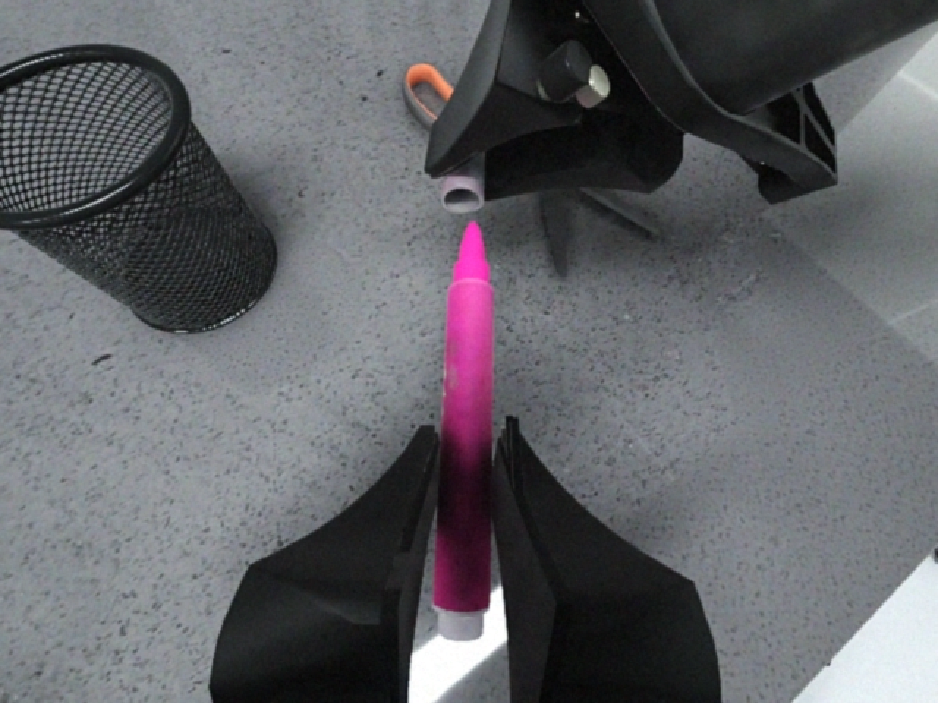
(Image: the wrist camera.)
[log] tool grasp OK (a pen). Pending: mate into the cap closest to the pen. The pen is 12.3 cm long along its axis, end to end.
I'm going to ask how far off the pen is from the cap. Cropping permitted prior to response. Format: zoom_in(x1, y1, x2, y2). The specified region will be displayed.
zoom_in(380, 160, 540, 320)
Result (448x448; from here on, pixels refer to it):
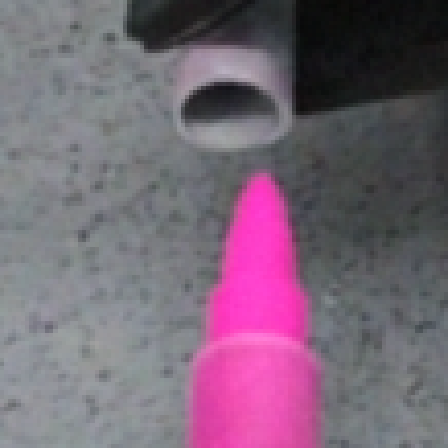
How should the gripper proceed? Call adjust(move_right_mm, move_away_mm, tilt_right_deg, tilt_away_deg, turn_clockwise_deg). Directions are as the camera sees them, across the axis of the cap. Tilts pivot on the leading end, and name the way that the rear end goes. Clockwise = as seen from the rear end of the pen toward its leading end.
adjust(-4.2, 0.9, 0, -1, 0)
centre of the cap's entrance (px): [230, 115]
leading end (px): [262, 176]
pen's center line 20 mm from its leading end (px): [257, 323]
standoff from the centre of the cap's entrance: 9.5 mm
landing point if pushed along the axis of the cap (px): [264, 112]
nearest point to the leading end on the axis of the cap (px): [228, 179]
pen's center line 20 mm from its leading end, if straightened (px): [258, 321]
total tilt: 1°
